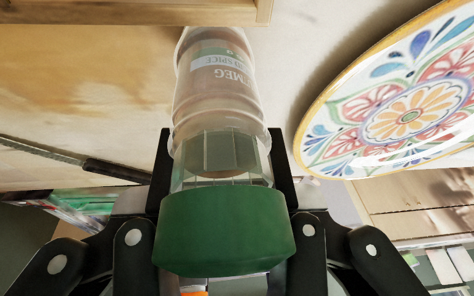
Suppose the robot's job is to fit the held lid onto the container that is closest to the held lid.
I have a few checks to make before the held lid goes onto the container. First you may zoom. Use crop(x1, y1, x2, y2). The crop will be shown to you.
crop(130, 106, 320, 296)
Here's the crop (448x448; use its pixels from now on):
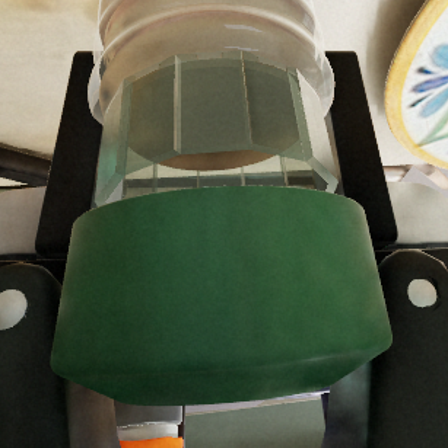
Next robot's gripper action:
Tilt the held lid's tail end 8 degrees toward the viewer, pivoting on its leading end. Then push it straight on.
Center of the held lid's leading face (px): [222, 226]
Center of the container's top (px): [219, 204]
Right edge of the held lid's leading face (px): [359, 218]
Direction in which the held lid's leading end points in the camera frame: [-0.06, -0.88, 0.46]
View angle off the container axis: 67 degrees
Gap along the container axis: 3.3 mm
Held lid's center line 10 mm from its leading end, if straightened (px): [226, 301]
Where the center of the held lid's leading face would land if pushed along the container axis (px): [221, 203]
